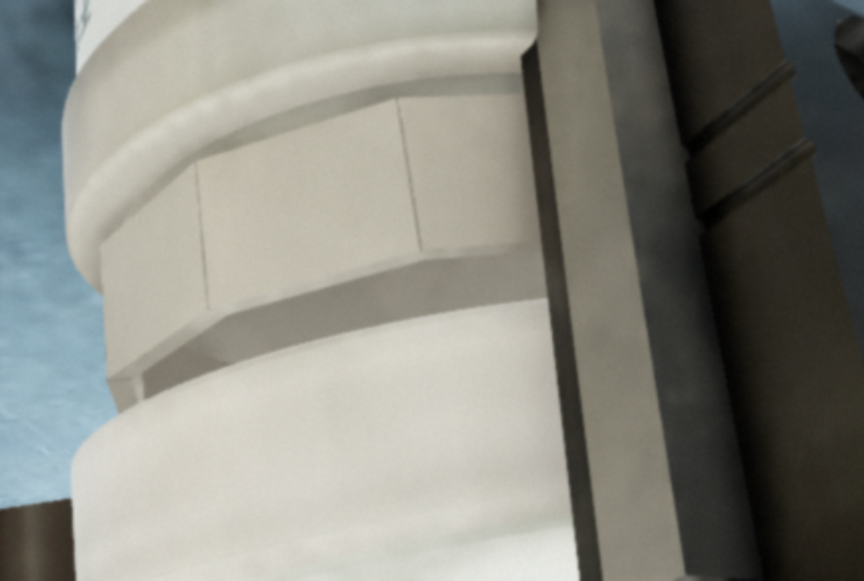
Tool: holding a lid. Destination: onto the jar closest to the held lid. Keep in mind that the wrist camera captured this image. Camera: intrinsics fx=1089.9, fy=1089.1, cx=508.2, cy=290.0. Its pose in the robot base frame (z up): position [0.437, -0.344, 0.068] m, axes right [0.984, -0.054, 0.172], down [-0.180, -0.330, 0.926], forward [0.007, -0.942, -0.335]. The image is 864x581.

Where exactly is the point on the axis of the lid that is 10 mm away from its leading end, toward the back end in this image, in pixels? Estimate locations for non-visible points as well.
(490, 565)
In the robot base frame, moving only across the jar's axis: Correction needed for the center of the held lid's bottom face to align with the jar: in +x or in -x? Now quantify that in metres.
-x, 0.0001 m
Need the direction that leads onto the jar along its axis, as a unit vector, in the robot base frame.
[0.00, 0.00, -1.00]
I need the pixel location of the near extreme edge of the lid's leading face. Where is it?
(447, 309)
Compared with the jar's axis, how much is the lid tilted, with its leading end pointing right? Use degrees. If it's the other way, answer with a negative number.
0
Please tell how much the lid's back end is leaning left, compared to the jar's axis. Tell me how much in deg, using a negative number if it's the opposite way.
0
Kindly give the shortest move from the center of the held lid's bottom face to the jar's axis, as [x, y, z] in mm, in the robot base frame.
[-0.1, 2.4, 0.0]
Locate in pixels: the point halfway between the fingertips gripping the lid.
(469, 210)
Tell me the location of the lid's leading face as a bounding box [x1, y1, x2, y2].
[70, 287, 834, 507]
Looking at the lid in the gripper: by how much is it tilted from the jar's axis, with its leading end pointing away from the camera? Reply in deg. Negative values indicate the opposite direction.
-1
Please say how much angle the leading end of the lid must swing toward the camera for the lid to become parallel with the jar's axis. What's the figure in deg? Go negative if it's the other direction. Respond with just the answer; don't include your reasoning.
-1
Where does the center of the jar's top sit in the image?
(454, 374)
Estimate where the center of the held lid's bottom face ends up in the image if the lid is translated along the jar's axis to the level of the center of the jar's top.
(459, 382)
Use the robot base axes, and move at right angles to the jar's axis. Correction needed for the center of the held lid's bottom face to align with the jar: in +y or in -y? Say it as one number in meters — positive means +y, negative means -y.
0.0024
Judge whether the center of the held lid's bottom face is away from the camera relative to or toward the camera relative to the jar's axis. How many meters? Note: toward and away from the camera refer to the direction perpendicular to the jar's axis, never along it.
away, 0.0024 m
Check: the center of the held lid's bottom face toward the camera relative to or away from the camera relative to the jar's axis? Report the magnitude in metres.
away, 0.0024 m
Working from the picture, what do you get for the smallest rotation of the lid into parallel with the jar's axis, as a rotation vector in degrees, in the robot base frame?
[-1, 0, 0]
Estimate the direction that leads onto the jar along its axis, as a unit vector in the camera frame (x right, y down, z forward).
[-0.17, -0.93, 0.33]
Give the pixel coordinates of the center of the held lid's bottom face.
(465, 423)
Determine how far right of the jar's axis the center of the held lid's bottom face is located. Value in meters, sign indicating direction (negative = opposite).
0.0003
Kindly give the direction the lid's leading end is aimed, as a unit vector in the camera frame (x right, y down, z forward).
[-0.18, -0.93, 0.32]
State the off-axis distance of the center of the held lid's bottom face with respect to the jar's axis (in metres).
0.0025 m
